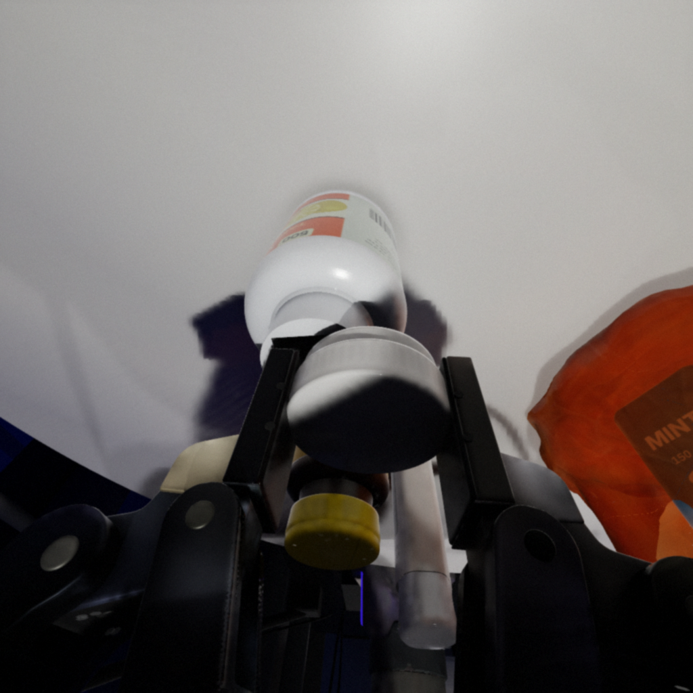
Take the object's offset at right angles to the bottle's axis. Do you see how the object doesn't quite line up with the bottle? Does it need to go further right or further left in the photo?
It needs to go further left.

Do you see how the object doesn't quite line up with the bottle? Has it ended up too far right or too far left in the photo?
It's ended up too far right.

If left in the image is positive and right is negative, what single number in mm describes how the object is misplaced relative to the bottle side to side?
-15.2 mm

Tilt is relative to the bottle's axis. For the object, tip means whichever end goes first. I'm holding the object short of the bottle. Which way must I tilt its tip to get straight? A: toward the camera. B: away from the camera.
B

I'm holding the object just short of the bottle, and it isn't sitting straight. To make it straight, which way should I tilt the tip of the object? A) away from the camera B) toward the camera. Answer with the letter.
A

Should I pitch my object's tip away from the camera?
Yes.
